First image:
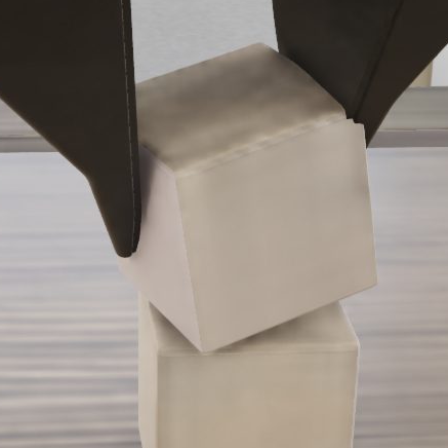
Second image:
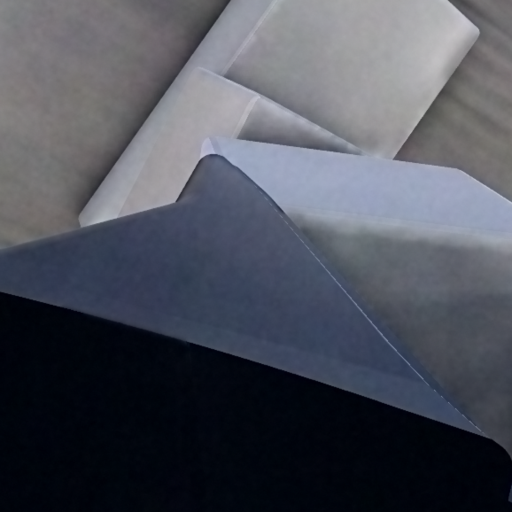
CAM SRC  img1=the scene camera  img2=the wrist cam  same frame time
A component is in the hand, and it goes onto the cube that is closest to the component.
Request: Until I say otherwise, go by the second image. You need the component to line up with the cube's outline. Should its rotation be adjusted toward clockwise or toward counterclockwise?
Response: It should be adjusted toward clockwise.

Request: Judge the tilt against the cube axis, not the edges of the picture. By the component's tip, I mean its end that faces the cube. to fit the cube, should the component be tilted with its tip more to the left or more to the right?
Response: left

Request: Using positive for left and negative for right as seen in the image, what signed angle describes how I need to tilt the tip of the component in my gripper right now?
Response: 10°

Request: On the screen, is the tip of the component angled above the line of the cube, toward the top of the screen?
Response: No
